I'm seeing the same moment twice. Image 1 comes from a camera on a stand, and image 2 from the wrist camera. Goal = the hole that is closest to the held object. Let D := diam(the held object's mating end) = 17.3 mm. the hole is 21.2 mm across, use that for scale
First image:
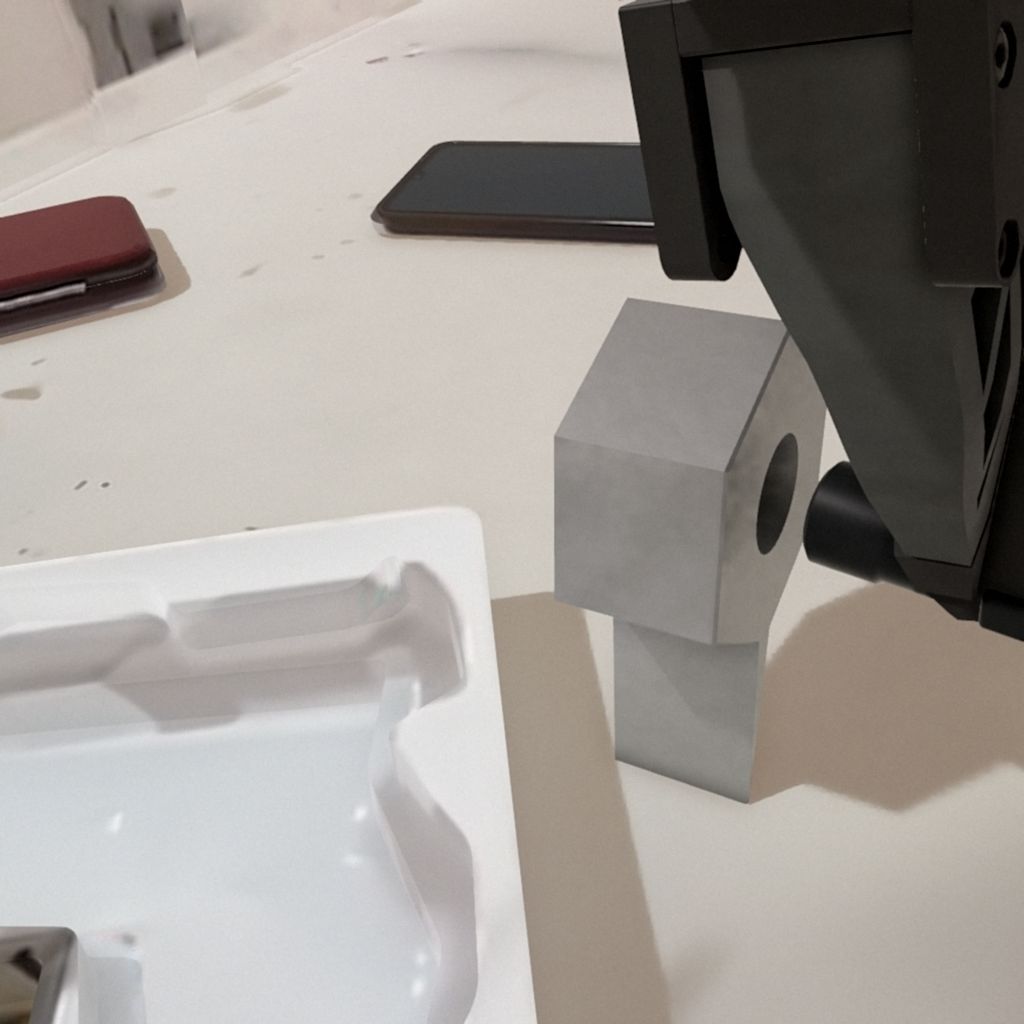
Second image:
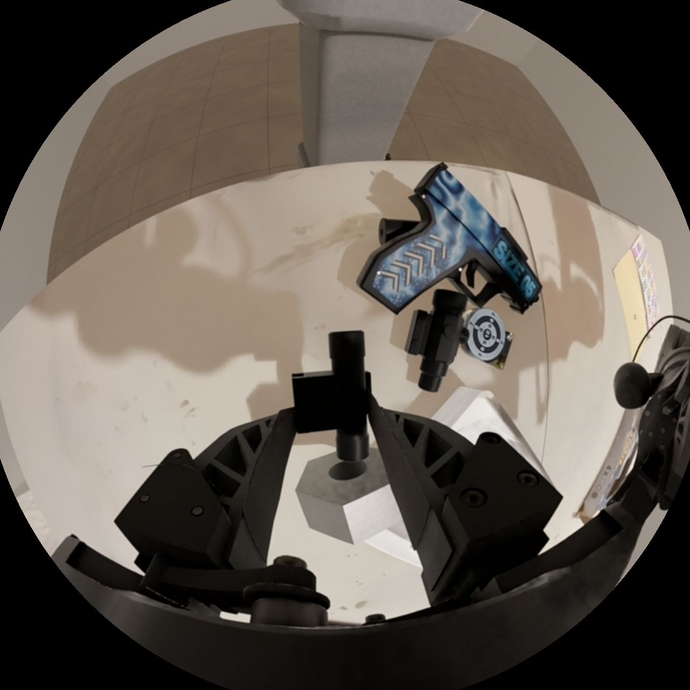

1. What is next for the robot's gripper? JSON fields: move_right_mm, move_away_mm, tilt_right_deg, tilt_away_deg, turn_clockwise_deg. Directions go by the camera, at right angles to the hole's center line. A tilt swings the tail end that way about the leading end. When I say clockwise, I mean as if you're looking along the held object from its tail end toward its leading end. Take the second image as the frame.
{"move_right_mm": -4.5, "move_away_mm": 2.2, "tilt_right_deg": -8, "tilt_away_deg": 0, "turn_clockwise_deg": 0}
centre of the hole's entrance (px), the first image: (777, 494)
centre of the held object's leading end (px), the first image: (823, 510)
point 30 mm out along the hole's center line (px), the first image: (961, 533)
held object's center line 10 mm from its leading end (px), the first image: (882, 528)
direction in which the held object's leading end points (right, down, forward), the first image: [-0.79, -0.29, 0.54]
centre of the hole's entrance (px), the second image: (347, 469)
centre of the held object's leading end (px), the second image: (353, 455)
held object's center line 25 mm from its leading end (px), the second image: (350, 410)
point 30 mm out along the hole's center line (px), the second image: (336, 420)
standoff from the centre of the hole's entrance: 9 mm
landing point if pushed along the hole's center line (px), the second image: (356, 469)
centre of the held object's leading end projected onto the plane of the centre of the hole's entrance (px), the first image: (769, 498)
